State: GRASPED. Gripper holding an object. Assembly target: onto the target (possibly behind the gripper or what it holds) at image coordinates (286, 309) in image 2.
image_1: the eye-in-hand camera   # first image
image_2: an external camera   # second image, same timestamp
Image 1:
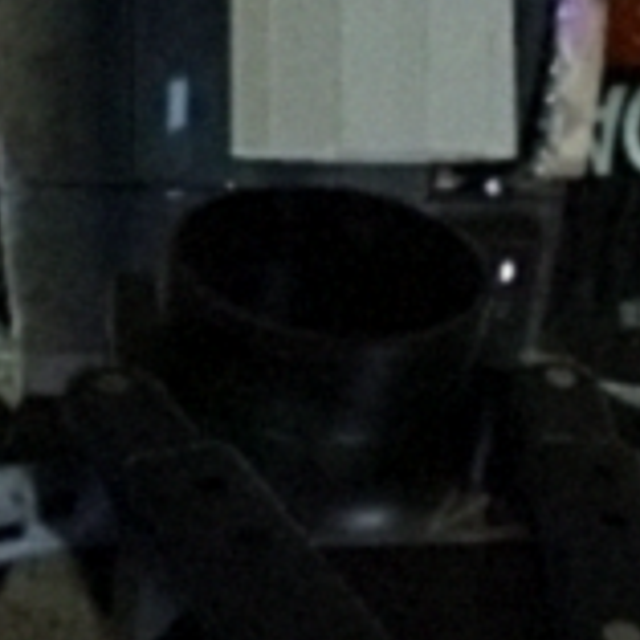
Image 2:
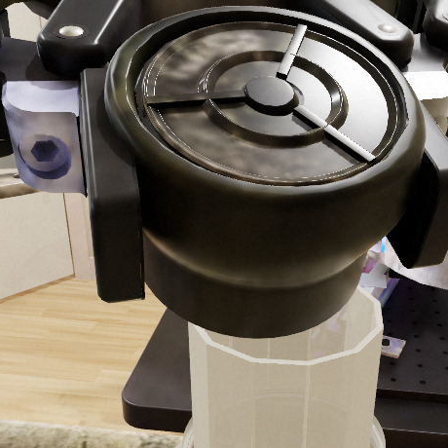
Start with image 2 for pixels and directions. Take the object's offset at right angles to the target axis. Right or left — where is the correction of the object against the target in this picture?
Right
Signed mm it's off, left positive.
7.7 mm
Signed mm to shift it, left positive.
-7.7 mm
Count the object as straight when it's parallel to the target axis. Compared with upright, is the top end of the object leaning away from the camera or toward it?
toward
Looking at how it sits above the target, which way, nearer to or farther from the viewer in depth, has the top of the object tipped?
Toward the viewer
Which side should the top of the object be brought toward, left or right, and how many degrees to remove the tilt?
Left, 6°
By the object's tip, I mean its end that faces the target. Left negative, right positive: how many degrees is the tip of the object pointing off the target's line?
-6°
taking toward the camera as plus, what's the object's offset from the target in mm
-2.9 mm
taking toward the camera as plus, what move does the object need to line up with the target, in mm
+2.9 mm
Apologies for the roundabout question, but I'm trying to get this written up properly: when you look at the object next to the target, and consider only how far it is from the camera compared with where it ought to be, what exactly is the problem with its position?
It's too far from the camera
